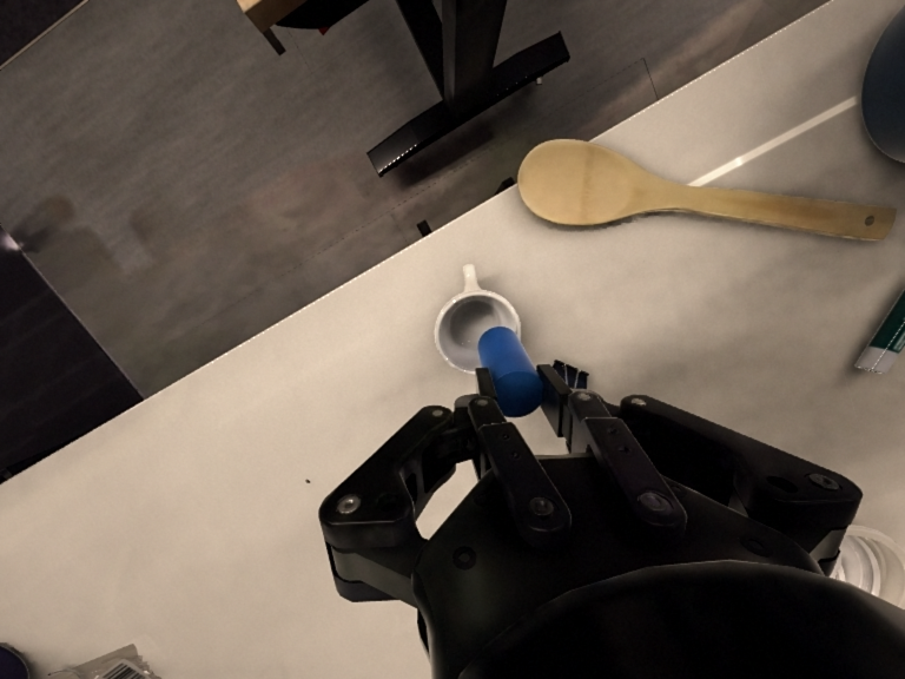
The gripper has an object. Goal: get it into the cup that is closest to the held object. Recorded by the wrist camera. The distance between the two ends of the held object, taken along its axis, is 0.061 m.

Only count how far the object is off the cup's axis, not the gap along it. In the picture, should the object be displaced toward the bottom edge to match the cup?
No

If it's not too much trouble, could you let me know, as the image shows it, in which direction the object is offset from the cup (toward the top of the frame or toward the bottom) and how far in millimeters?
Toward the bottom of the frame, 5.8 mm

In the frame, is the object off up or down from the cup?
down

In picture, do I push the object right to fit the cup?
No

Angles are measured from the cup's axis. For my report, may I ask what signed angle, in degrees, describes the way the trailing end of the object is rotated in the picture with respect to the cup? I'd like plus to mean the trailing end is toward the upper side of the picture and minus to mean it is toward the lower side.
-11°

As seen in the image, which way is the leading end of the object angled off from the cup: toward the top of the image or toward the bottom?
top

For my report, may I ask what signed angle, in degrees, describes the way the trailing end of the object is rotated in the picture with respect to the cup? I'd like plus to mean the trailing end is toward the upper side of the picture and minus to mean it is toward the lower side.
-11°
